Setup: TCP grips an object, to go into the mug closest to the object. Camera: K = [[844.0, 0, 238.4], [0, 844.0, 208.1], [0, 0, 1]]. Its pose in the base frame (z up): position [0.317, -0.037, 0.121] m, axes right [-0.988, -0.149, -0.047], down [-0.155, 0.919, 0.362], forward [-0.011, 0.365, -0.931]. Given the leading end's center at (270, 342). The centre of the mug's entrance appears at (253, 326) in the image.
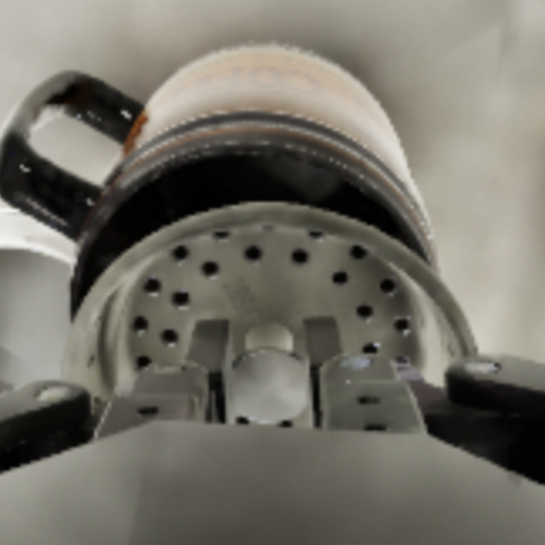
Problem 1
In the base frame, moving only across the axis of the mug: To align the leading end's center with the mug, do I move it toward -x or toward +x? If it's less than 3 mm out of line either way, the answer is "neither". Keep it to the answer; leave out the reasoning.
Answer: +x
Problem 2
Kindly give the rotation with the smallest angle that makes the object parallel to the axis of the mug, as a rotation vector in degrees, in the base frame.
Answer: [2, 0, 0]
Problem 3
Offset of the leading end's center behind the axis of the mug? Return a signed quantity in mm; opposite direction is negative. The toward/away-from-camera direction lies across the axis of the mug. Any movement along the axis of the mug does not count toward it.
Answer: 0
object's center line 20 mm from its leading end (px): (268, 396)
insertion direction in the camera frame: [0.05, -0.36, 0.93]
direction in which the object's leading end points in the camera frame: [0.05, -0.40, 0.92]
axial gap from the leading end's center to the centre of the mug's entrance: 7 mm
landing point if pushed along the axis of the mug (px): (270, 327)
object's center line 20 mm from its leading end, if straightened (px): (268, 393)
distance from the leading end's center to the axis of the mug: 4 mm
